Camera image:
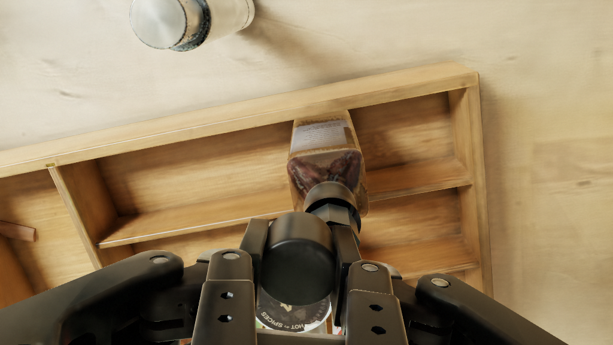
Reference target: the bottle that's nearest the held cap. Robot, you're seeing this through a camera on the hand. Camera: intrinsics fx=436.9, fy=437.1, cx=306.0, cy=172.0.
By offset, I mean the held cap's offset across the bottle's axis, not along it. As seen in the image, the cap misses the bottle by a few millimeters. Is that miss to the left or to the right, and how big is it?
To the left, 12.9 mm
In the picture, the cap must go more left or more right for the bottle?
More right
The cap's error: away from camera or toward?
Toward the camera.
